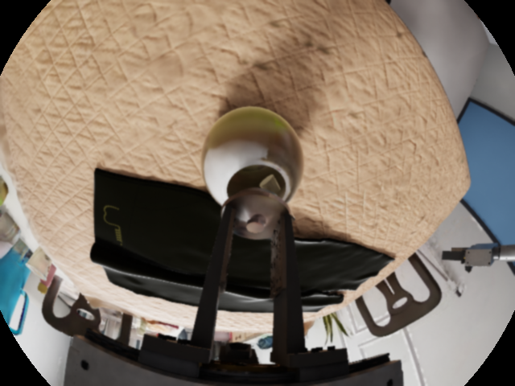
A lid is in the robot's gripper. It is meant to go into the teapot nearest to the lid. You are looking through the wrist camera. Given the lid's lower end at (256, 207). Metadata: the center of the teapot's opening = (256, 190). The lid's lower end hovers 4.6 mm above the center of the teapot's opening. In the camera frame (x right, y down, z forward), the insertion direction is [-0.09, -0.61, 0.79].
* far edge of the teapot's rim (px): (259, 212)
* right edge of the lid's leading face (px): (282, 206)
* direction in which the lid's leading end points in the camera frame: [0.04, -0.67, 0.74]
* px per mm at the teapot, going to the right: 1.5
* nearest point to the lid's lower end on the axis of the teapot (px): (257, 195)
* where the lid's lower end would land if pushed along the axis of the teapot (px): (255, 202)
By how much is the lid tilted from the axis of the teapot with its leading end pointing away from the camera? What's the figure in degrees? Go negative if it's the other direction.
-4
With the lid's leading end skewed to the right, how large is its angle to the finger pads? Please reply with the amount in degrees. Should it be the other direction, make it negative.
0
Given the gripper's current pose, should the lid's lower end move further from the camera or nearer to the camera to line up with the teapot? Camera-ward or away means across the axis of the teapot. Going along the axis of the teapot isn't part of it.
nearer
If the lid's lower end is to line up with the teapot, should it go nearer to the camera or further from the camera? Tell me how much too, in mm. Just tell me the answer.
10.3 mm nearer
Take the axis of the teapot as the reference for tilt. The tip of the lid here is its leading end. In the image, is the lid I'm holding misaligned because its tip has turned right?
Yes
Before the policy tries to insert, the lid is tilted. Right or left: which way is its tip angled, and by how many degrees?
Right, 8 degrees
